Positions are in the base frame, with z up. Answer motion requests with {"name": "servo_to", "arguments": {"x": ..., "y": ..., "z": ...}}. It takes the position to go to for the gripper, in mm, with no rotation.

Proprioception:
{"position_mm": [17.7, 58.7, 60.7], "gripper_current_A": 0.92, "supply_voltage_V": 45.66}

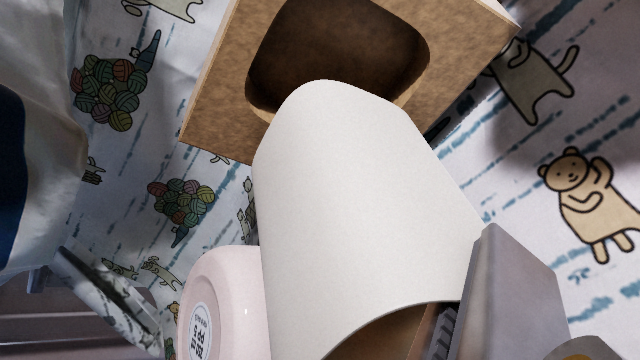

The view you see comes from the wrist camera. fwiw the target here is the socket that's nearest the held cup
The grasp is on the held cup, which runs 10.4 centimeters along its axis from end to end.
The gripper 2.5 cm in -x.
{"name": "servo_to", "arguments": {"x": -7.3, "y": 58.7, "z": 60.7}}
